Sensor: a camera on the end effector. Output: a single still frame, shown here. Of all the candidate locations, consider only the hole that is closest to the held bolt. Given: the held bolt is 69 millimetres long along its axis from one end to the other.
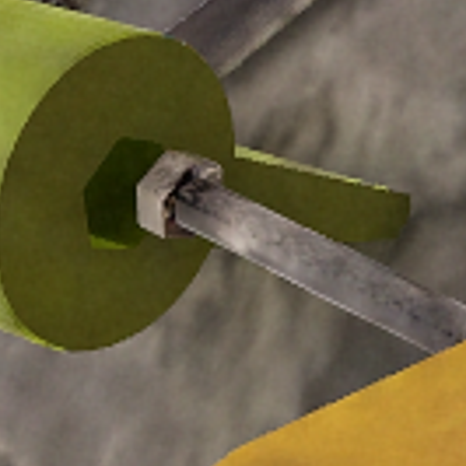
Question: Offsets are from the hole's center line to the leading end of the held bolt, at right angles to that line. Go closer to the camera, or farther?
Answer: Farther.
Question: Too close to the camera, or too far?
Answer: Too close.
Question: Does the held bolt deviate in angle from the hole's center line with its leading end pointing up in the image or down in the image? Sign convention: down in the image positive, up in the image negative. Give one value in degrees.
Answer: -7.6
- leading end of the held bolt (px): (168, 189)
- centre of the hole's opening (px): (127, 194)
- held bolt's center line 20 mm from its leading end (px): (298, 253)
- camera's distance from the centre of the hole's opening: 16.7 cm
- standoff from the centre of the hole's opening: 8.0 mm
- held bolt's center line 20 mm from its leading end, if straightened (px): (305, 231)
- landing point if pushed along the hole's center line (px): (117, 173)
